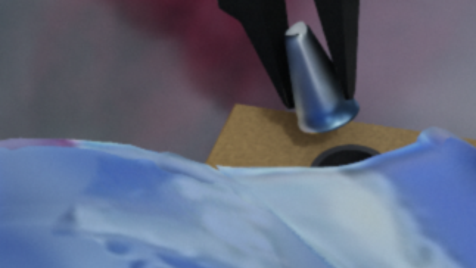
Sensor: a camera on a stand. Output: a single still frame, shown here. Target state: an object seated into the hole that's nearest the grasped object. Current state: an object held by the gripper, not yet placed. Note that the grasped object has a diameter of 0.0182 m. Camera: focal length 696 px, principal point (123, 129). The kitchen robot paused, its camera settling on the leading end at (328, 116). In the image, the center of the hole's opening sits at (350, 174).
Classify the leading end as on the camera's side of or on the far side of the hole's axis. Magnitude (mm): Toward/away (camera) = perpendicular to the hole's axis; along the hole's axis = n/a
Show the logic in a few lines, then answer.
Leading end at (328, 116), hole at (350, 174)
Gap along the axis ≈ 12.3 mm
Pushed straight in, it lands at (330, 144)
Its miss has a component of 30.7 px away from the camera
Scale that way ≈ 2.5 px/mm
Offset = 30.7 / 2.5 = 12.3 mm
Final answer: 12.3 mm to the far side
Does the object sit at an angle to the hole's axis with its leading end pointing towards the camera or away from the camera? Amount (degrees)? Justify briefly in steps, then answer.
If it were straight, the object would be seen about 45° from end-on
It's seen about 62° from end-on
Its rear end leans 62 - 45 = 17° away from the camera, so its leading end points towards the camera
Final answer: 17° towards
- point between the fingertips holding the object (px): (323, 107)
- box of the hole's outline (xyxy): [315, 149, 385, 200]
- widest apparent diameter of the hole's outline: 70 px
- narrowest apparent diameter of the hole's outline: 51 px
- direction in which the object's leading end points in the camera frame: [0.42, 0.82, 0.38]
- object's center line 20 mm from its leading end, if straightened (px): (324, 65)
